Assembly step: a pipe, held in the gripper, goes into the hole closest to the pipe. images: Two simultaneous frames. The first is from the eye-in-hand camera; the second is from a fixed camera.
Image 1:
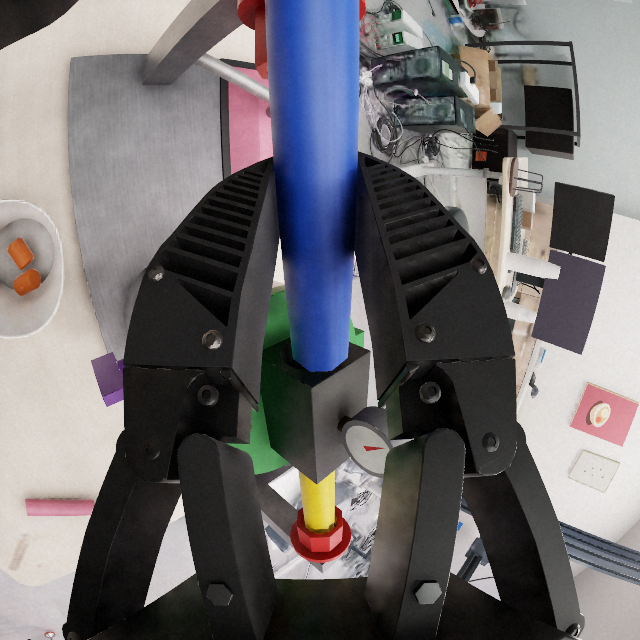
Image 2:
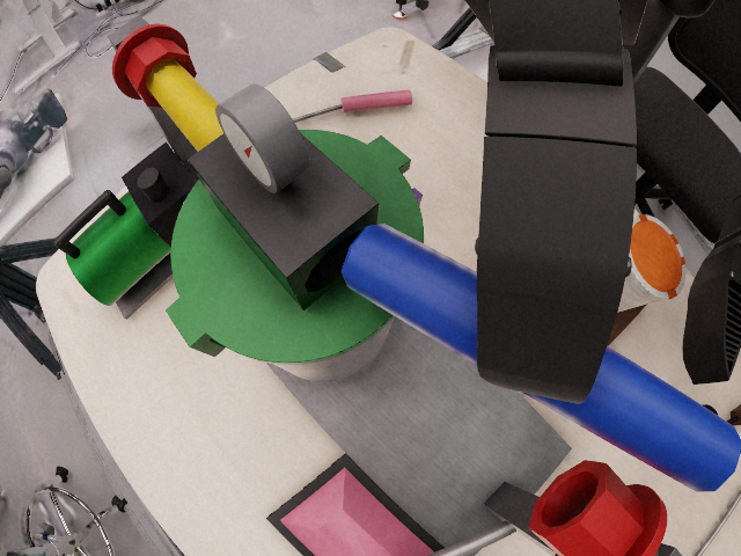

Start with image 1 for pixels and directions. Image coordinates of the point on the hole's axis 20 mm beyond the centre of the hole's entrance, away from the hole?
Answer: (311, 312)
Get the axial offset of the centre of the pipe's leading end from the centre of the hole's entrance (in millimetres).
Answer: 7
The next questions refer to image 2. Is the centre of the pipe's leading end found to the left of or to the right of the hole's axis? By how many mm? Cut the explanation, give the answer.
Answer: 8 mm right
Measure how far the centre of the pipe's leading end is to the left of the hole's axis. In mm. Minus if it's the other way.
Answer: -8
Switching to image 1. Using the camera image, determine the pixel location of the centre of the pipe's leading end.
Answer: (320, 352)
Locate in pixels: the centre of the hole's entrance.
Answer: (312, 352)
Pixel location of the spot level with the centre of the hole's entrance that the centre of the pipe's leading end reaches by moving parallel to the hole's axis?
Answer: (320, 366)
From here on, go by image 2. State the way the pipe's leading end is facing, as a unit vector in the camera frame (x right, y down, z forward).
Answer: [-0.81, -0.47, 0.36]
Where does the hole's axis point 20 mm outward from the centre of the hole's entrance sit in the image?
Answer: (376, 302)
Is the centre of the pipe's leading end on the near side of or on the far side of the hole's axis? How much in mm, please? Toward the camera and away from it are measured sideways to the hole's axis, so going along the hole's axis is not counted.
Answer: 9 mm to the near side
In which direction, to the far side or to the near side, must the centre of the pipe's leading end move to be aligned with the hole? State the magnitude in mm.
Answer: 9 mm to the far side
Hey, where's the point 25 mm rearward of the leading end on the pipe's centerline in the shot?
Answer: (428, 290)
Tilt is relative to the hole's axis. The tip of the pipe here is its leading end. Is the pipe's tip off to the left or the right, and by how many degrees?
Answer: The left, 14°
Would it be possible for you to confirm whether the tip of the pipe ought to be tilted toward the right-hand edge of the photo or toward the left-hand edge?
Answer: It ought to be tilted toward the right-hand edge.
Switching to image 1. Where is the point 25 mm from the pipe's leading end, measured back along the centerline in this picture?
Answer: (319, 305)
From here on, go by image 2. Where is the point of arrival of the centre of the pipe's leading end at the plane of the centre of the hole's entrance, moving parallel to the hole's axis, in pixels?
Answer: (348, 239)
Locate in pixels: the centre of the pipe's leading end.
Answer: (362, 253)
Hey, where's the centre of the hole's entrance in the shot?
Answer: (337, 262)
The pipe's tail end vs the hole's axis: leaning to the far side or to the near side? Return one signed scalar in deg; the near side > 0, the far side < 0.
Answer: 8
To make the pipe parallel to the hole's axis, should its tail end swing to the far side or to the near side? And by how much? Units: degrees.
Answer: 8° to the far side
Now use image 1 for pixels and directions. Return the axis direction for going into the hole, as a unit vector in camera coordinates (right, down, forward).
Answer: [0.02, 0.91, 0.42]
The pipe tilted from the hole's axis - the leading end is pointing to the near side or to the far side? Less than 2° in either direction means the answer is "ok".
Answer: Far side
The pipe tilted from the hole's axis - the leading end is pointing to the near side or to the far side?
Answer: Far side
